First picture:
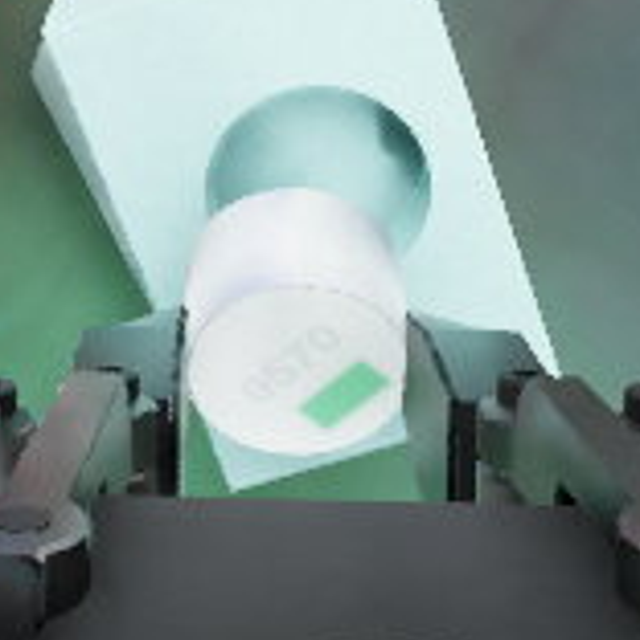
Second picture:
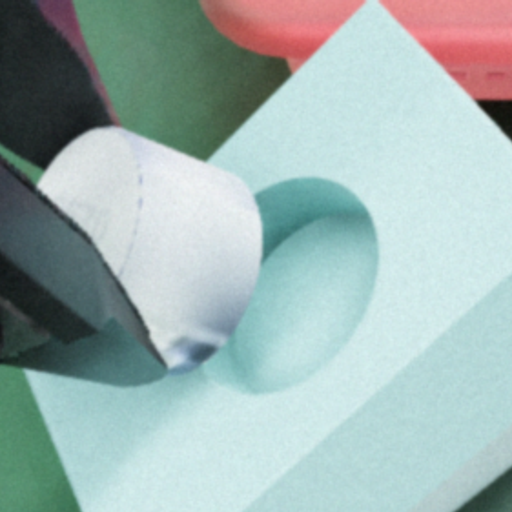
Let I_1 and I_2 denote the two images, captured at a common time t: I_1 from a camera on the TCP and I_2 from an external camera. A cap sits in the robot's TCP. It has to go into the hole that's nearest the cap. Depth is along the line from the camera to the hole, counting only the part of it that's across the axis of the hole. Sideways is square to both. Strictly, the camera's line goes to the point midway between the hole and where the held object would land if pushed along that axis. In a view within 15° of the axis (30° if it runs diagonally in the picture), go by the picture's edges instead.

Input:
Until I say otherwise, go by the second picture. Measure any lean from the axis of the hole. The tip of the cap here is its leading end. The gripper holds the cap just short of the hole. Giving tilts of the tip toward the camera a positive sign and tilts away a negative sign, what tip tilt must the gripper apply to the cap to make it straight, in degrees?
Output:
-7.1°

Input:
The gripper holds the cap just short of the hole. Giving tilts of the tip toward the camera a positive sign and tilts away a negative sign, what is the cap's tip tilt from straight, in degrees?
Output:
+7.1°

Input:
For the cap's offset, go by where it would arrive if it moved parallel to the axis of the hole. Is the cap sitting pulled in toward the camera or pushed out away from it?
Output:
Pushed out away from the camera, 10 mm.

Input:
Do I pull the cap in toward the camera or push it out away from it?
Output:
Pull it in toward the camera, 10 mm.

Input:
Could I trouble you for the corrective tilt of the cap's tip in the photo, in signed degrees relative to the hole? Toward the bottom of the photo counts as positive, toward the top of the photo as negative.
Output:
+9.2°
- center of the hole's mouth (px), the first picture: [317, 191]
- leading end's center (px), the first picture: [292, 274]
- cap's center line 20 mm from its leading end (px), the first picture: [296, 365]
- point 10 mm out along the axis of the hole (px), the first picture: [320, 219]
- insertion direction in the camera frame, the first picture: [0.03, -0.30, 0.96]
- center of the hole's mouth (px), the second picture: [277, 283]
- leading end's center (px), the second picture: [190, 273]
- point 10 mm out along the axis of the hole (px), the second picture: [237, 256]
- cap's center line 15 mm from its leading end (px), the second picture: [109, 243]
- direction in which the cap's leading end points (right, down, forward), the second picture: [0.75, 0.26, 0.61]
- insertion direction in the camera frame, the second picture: [0.60, 0.35, 0.72]
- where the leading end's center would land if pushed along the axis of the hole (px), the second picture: [218, 290]
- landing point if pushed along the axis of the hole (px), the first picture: [291, 253]
